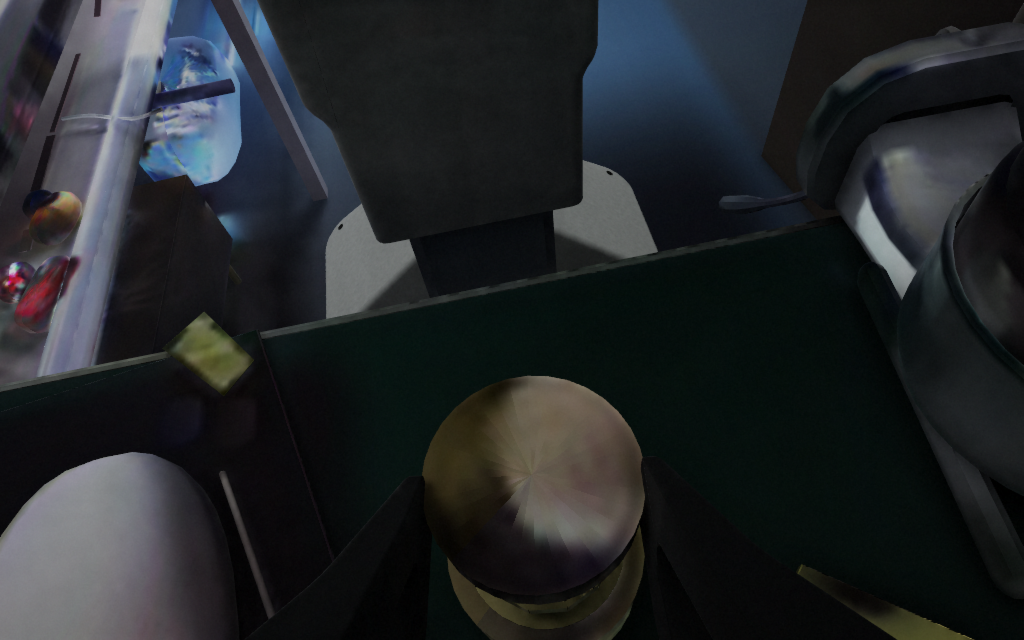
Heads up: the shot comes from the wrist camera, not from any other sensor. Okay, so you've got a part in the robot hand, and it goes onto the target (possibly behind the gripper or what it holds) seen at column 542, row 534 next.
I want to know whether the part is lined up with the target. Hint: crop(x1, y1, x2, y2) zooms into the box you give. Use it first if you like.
crop(340, 230, 750, 640)
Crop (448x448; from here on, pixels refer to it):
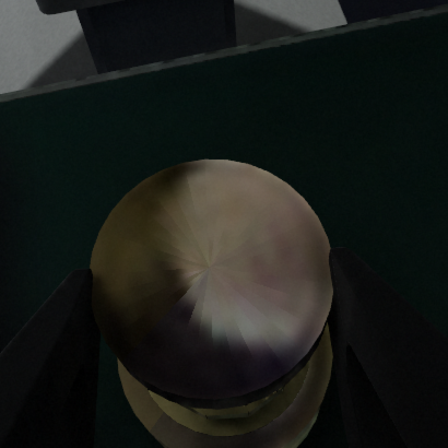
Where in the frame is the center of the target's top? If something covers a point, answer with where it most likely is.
(221, 332)
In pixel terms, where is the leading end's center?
(213, 284)
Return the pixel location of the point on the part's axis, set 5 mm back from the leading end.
(210, 274)
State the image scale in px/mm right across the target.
4.5
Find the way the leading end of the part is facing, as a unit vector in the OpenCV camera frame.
[0.10, 0.55, 0.83]
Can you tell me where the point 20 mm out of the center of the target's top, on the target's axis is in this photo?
(215, 305)
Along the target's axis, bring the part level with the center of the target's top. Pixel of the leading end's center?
(225, 342)
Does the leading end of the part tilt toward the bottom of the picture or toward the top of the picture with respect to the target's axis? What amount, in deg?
0 degrees
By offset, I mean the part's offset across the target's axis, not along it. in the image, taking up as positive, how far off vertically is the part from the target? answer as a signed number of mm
-2.1 mm
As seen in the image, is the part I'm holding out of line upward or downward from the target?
downward
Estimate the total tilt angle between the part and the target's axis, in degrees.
0 degrees
